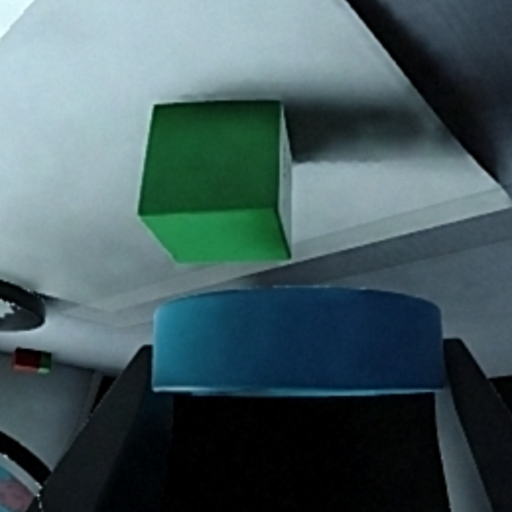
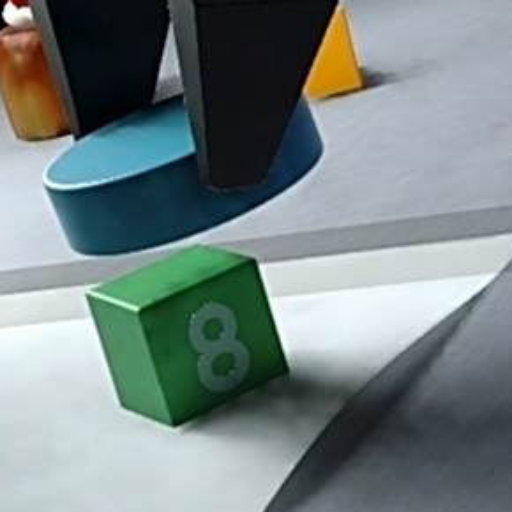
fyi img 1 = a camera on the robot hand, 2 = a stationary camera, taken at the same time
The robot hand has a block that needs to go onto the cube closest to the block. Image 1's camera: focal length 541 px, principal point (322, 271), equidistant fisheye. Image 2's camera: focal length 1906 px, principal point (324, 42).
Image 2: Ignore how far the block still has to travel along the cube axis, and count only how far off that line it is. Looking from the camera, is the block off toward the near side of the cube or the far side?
Near side
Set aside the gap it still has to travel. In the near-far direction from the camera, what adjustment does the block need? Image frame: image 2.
Move it farther from the camera.
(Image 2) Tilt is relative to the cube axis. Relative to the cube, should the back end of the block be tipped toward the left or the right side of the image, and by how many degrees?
Toward the right side, 4 degrees
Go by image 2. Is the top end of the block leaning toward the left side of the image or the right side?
Left side
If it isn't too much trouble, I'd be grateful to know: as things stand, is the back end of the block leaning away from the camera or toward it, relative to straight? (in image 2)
Toward
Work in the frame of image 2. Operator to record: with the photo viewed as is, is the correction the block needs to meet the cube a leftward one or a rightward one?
Leftward
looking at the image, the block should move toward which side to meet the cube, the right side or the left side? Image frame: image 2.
the left side
